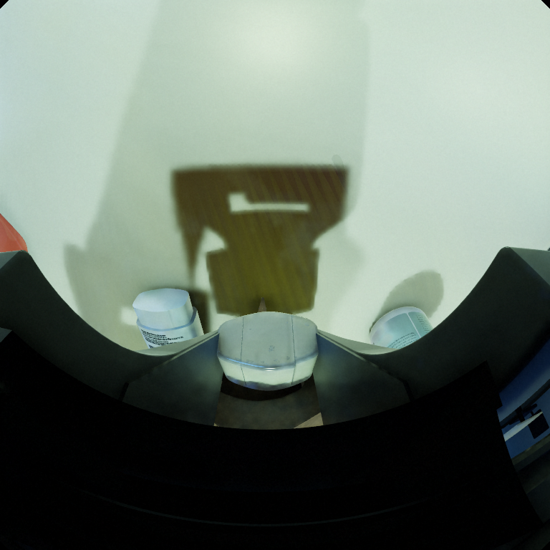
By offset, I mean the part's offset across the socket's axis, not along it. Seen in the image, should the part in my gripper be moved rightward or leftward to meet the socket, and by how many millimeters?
Leftward, 5.5 mm
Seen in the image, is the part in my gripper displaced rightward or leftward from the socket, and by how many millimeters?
Rightward, 5.5 mm
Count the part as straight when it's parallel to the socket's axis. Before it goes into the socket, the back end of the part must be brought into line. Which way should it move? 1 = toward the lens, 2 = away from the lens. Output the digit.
2
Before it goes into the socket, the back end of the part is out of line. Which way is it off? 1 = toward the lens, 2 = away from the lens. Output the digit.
1
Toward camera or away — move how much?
3.5 mm toward the camera.
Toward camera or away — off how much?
3.5 mm away from the camera.
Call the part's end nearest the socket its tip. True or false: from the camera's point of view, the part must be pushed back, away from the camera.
False
